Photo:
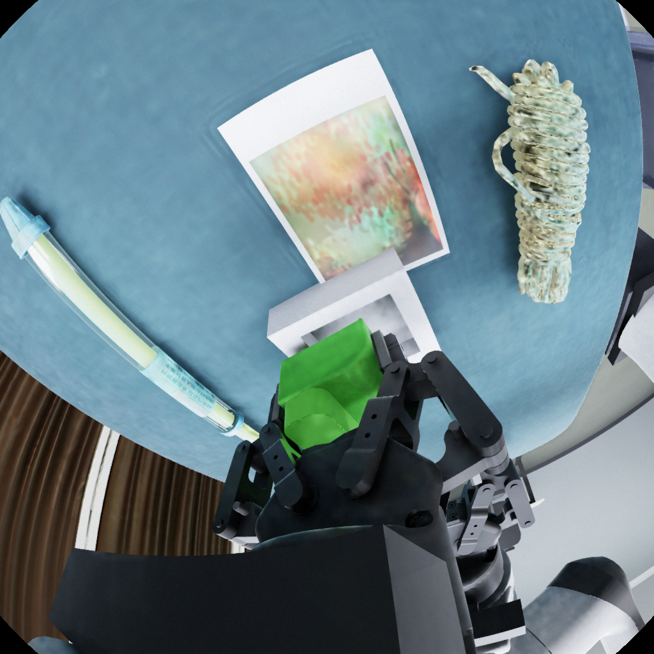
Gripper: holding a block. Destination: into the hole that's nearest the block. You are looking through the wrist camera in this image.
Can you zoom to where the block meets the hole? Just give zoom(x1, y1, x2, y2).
zoom(220, 240, 540, 560)
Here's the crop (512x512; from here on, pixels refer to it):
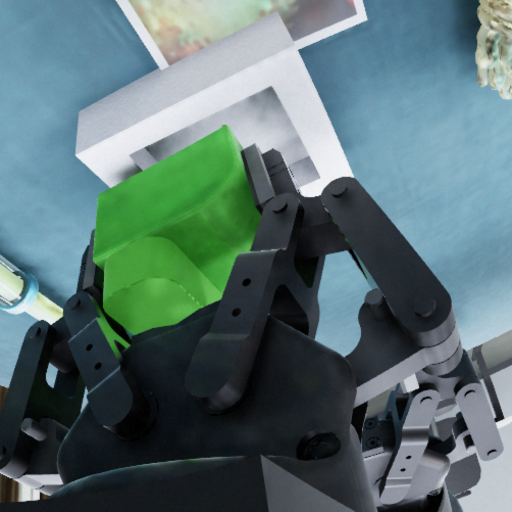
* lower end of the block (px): (197, 209)
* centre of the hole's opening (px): (231, 167)
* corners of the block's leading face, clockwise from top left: (95, 195), (226, 122), (289, 220), (174, 276)
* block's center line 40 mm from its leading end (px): (209, 278)
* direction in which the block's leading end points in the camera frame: [-0.06, -0.53, 0.84]
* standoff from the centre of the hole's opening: 13.5 mm
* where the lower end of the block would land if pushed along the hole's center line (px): (194, 185)
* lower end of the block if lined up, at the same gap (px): (237, 191)
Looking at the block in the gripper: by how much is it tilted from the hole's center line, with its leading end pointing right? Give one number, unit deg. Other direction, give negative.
-1.2
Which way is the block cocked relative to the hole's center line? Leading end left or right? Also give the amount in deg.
left, 1.2 degrees
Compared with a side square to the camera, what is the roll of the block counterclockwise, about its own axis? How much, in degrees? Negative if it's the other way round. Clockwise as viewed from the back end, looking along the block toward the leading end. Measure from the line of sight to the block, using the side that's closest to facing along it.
23.2
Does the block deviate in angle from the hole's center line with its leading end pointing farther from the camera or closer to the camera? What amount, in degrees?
farther, 11.3 degrees
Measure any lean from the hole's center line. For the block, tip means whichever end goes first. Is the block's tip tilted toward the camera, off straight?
No.
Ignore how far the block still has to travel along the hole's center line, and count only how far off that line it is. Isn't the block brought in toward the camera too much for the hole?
No
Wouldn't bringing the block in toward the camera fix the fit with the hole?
Yes
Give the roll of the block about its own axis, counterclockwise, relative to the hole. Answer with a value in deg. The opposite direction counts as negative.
1.0
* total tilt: 11.4 degrees
